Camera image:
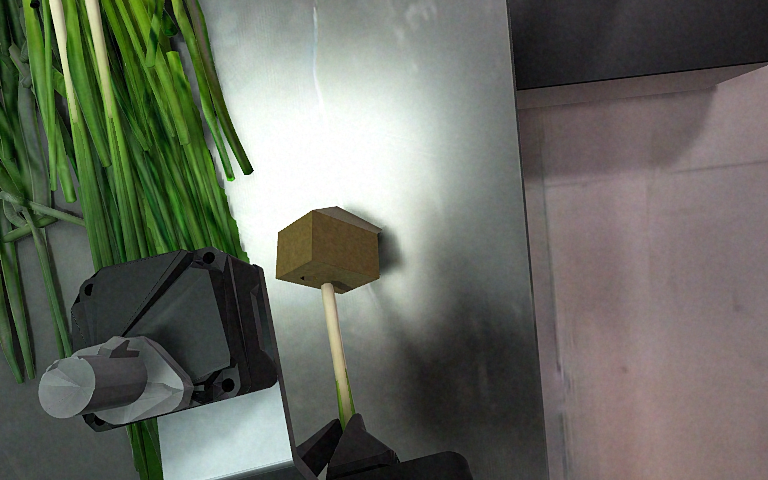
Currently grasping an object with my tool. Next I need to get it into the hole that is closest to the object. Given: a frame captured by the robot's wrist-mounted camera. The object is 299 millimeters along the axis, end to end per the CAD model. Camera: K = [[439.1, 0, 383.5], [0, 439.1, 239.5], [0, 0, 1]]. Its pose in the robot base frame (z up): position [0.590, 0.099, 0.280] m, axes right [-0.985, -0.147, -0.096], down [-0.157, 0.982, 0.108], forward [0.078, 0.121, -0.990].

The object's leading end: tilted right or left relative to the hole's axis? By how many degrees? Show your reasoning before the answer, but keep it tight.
Leading end at x=326, y=283
50 mm back along its center line: x=342, y=378
If it were straight, that would be at x=326, y=381
The difference has a component of 15.4 px right
At about 2.11 px/mm, that's 15.4 / 2.11 = 7.3 mm
Its rear end leans asin(7.3 / 50) = 8° that way, so its leading end points left
Answer: left, 8°

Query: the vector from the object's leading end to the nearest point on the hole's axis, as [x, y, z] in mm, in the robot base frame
[8.9, 1.4, 1.8]

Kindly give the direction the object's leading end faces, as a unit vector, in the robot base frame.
[0.38, -0.75, -0.55]

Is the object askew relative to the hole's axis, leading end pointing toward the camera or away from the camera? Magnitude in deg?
away, 5°

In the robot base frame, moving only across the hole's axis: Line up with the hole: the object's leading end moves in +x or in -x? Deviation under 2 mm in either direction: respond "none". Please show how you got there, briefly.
Move right ≈ -9.2 mm, along [-0.96, -0.12, -0.24]
Move away from the camera ≈ 0.5 mm, along [0.14, 0.55, -0.82]
x: -9.2 × -0.96 + 0.5 × 0.14 = 8.9 mm
Answer: +x

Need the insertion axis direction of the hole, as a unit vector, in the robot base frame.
[0.23, -0.83, -0.51]
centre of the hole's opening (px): x=308, y=278
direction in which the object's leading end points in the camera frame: [-0.21, -0.85, 0.48]
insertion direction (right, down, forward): [-0.06, -0.90, 0.43]
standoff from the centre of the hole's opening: 3.0 mm
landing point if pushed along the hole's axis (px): x=326, y=277
